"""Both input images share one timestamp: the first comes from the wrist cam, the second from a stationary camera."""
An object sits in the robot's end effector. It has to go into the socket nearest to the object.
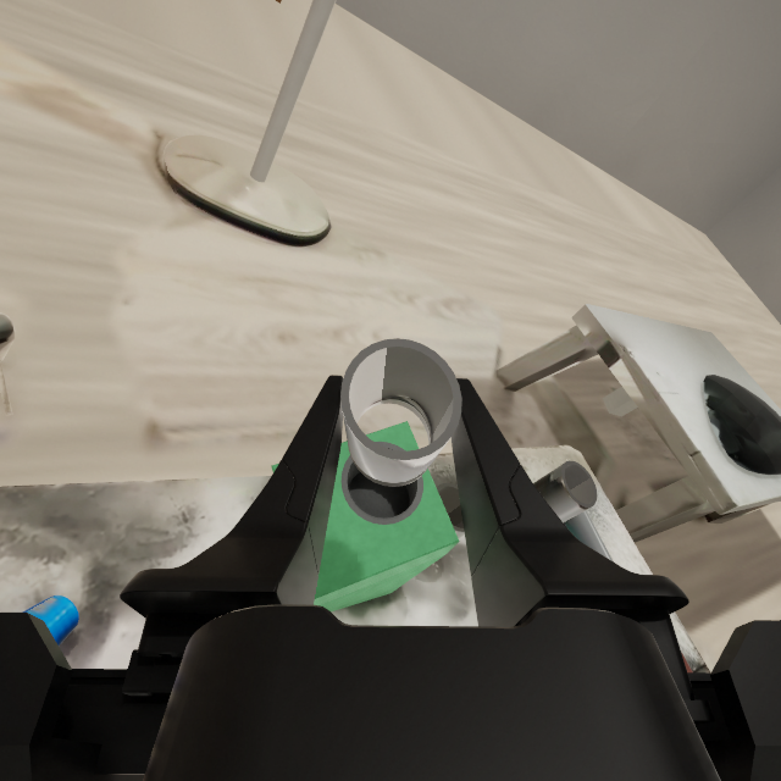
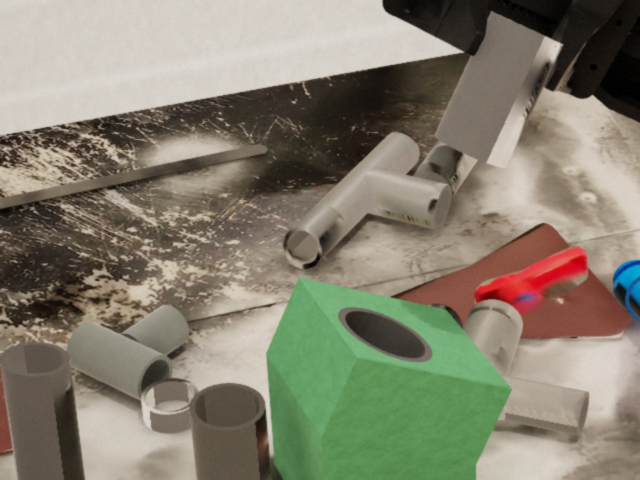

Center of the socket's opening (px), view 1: (382, 481)
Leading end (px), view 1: (390, 441)
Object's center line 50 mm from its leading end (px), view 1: (399, 404)
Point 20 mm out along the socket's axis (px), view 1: (385, 469)
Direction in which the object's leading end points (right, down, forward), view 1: [-0.05, 0.30, 0.95]
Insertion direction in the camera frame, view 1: [-0.09, 0.45, 0.89]
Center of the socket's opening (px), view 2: (385, 334)
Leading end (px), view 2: (470, 152)
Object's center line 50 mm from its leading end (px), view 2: (519, 44)
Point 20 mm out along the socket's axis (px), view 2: (403, 294)
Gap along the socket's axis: 86.4 mm
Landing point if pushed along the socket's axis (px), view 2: (391, 327)
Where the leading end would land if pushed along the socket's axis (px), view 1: (376, 501)
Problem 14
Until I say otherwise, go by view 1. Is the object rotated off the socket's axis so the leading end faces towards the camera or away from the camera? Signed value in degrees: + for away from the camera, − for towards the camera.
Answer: 10
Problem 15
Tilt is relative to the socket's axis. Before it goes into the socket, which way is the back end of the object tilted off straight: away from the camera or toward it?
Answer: The back end is tilted 10° toward the camera.
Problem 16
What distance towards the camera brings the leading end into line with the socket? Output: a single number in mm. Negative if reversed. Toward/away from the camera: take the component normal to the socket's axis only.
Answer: -11.1
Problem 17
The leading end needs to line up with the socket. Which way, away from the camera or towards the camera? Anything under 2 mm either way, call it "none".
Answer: Away
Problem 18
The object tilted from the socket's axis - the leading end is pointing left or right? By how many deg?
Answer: 0°
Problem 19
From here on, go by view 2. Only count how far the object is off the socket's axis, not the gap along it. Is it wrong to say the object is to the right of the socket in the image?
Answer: No
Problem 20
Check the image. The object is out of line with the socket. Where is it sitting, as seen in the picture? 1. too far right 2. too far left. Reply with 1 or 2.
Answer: 1
